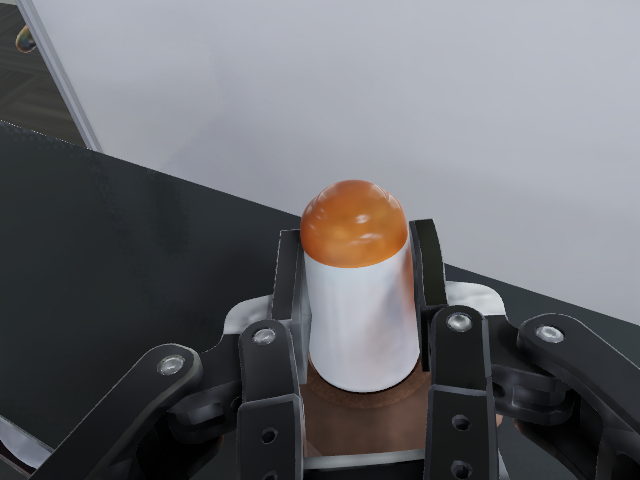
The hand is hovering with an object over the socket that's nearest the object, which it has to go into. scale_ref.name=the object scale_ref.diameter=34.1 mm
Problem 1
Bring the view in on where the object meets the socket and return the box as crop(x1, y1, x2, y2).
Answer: crop(120, 90, 500, 470)
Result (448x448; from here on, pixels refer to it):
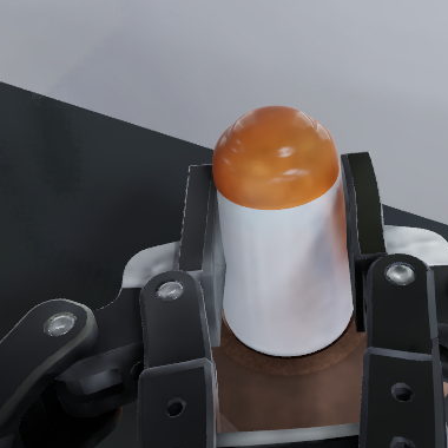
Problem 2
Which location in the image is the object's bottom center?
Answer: (289, 312)
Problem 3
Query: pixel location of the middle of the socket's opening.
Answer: (288, 297)
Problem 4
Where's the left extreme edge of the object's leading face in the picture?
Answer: (229, 316)
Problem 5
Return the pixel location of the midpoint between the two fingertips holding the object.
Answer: (278, 189)
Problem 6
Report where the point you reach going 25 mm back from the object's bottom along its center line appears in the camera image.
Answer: (282, 241)
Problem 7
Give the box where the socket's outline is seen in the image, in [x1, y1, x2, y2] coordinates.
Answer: [220, 244, 357, 358]
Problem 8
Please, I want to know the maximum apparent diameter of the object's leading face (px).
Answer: 120
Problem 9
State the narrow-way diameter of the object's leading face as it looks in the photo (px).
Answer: 89
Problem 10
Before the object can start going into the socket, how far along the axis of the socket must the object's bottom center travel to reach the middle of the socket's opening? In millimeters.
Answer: 4.1 mm
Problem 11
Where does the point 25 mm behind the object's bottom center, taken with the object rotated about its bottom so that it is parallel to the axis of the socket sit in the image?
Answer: (284, 254)
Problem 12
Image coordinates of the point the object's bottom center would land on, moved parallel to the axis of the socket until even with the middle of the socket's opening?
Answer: (289, 320)
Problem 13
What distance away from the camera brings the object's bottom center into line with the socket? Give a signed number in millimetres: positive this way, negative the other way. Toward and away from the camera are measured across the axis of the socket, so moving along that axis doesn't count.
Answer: 7.4
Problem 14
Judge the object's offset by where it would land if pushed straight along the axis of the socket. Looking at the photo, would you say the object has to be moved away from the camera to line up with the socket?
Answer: Yes
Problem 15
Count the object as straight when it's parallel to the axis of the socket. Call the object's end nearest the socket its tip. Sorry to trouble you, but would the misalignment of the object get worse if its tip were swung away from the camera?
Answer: No
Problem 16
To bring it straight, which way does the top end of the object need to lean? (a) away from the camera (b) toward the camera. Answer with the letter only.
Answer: b
